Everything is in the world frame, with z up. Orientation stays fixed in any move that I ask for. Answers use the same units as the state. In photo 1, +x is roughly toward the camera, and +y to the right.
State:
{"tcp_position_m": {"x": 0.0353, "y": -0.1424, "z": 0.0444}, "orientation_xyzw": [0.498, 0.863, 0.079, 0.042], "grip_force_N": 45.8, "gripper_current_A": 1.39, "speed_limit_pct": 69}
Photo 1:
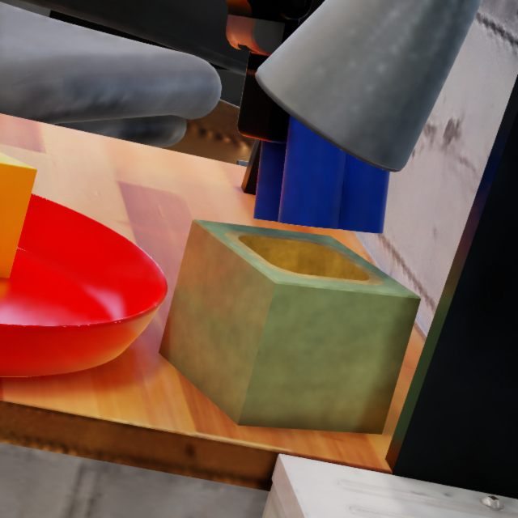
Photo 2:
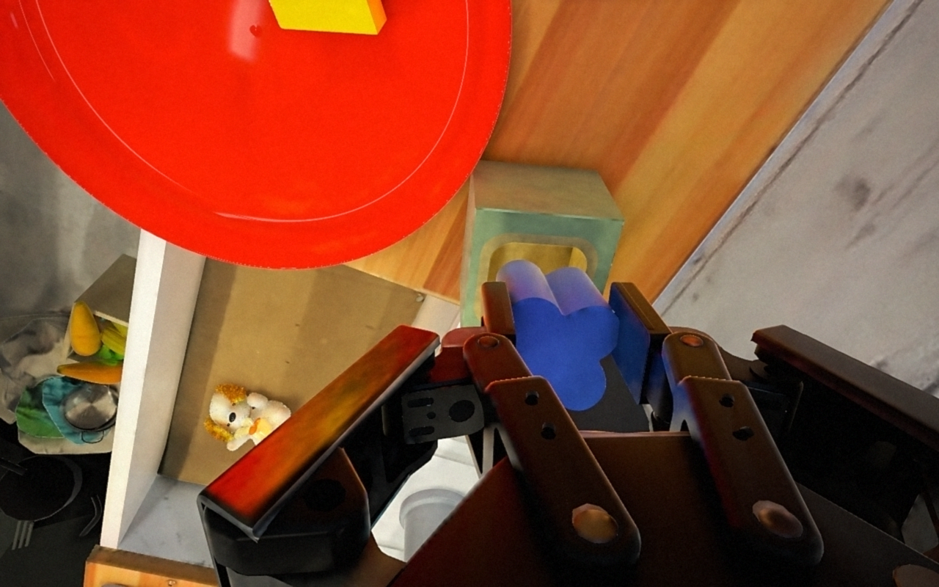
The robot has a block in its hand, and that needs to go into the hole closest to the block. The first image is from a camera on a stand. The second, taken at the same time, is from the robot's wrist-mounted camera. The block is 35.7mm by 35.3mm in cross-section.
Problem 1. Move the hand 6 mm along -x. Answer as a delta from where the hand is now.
{"x": -0.0060, "y": 0.0000, "z": 0.0000}
